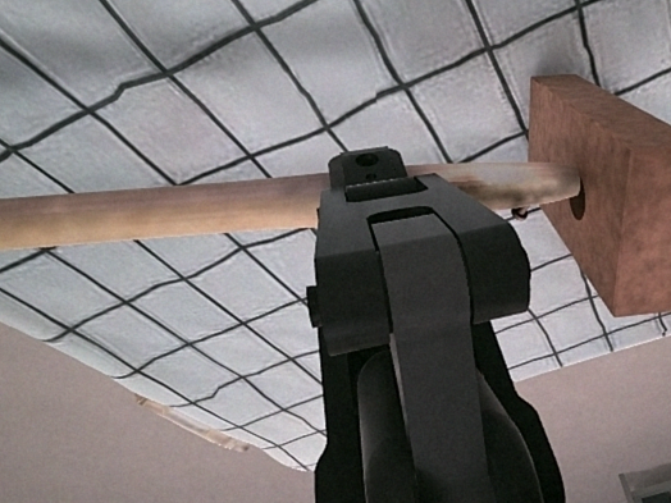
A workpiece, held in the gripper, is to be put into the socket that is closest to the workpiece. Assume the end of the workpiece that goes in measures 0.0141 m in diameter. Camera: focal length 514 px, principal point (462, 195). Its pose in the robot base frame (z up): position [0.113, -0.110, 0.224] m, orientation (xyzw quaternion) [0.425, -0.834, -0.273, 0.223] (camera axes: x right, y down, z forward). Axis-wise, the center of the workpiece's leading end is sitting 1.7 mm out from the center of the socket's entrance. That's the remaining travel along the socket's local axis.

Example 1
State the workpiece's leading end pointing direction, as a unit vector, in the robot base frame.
[-0.56, -0.83, 0.01]
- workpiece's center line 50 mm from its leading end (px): (427, 191)

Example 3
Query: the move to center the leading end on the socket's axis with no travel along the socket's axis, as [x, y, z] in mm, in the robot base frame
[-6.0, 4.1, 0.0]

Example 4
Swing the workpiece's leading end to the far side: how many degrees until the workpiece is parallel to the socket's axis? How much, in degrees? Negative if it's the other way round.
0
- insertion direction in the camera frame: [0.99, -0.08, 0.12]
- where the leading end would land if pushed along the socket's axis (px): (580, 180)

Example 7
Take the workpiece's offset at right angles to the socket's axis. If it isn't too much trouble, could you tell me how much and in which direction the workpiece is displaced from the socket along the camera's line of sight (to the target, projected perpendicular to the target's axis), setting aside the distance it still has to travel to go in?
4.8 mm toward the camera

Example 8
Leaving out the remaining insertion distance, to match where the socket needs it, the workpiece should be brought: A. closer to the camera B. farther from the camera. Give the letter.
B
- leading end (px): (575, 180)
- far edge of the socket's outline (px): (568, 196)

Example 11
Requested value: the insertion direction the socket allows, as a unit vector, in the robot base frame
[-0.56, -0.83, 0.00]
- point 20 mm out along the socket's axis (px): (520, 201)
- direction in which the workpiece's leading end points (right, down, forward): [0.99, -0.08, 0.11]
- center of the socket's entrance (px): (576, 196)

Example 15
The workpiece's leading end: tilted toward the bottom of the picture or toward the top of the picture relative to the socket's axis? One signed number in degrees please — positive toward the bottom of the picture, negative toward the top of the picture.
0
